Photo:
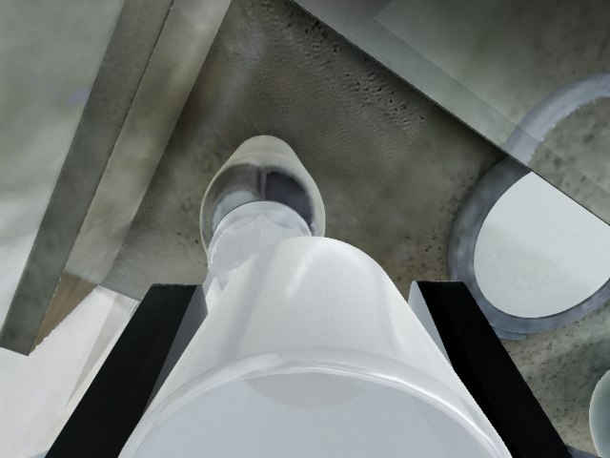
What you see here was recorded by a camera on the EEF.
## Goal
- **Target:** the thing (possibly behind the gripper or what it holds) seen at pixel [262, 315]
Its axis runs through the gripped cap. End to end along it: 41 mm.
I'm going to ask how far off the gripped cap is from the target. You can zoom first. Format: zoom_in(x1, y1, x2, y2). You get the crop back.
zoom_in(120, 128, 450, 458)
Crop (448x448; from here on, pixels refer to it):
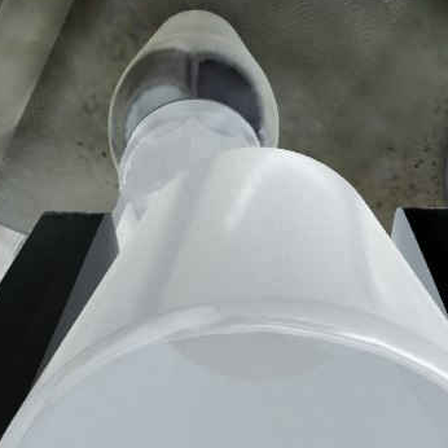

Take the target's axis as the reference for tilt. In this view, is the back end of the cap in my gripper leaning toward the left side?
Yes

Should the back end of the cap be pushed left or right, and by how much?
Right, 6°

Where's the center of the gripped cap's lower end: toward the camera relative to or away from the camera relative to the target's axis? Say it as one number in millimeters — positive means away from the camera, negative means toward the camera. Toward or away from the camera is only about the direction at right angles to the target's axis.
-2.4

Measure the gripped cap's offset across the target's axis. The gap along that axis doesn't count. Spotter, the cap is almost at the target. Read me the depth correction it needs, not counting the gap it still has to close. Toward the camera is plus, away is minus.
-2.4 mm

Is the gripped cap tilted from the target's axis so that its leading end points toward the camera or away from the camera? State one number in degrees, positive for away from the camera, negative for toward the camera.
10

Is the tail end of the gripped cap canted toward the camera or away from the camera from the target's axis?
toward

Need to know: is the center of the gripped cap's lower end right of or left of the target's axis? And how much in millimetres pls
right, 9.5 mm

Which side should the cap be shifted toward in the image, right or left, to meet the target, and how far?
Left, 9.5 mm

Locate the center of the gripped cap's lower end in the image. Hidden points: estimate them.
(258, 272)

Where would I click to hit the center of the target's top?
(193, 255)

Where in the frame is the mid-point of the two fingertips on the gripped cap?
(257, 261)

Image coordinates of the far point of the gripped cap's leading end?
(263, 387)

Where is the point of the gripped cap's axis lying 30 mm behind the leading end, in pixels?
(259, 438)

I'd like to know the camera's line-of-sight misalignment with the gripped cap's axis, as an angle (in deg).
25 degrees

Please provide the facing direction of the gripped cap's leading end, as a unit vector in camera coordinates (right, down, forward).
[0.01, -0.15, 0.99]

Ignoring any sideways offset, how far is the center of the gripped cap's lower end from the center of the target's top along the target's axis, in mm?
9.8 mm

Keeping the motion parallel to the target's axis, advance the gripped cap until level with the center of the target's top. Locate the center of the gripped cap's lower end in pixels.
(251, 236)

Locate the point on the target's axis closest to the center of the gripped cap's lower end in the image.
(192, 293)

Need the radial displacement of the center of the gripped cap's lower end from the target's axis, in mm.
9.8 mm

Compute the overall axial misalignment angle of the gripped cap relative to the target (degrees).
12 degrees
